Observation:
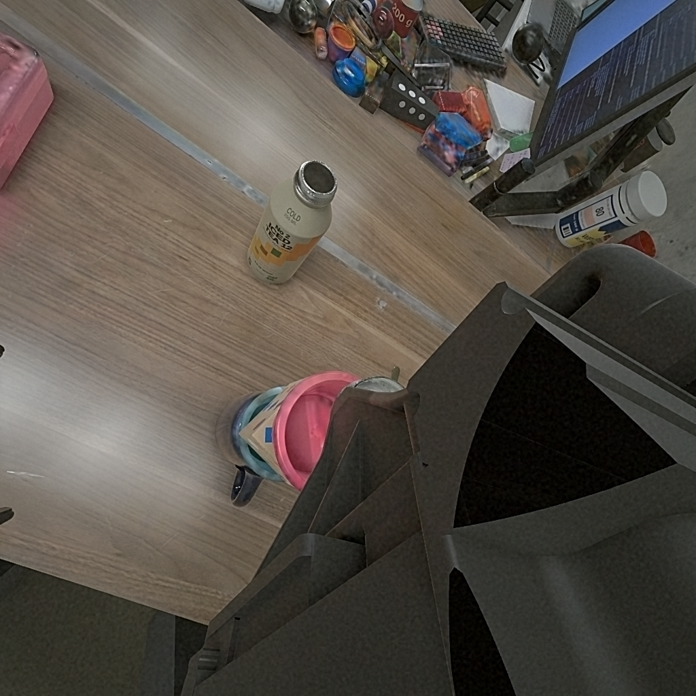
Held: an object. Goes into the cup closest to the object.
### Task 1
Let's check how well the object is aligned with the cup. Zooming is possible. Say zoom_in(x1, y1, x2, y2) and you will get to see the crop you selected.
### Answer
zoom_in(180, 310, 450, 580)
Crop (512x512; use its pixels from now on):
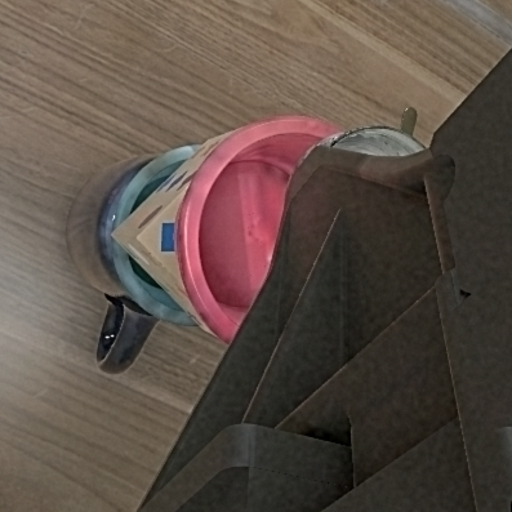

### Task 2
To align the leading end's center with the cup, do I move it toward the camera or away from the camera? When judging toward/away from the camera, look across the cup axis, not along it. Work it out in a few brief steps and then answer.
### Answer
Leading end at (352, 208), cup at (299, 235)
Gap along the axis ≈ 38.4 mm
Pushed straight in, it lands at (290, 210)
Its miss has a component of 8.9 px toward the camera
Scale that way ≈ 3.13 px/mm
Offset = 8.9 / 3.13 = 2.8 mm
Answer: Away

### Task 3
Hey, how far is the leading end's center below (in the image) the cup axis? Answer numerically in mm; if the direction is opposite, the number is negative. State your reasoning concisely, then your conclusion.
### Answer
Leading end at (352, 208), cup at (299, 235)
Gap along the axis ≈ 38.4 mm
Pushed straight in, it lands at (290, 210)
Its miss has a component of 24.7 px up in the image
Scale that way ≈ 3.49 px/mm
Offset = 24.7 / 3.49 = 7.1 mm
Answer: -7.1

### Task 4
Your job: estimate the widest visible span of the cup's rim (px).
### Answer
211

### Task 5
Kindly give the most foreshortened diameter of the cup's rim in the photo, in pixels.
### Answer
187

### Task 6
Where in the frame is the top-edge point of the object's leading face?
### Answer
(353, 132)

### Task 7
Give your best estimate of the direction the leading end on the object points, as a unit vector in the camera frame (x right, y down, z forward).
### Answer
[-0.41, 0.16, 0.90]

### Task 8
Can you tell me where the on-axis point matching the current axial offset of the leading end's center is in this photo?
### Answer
(362, 238)
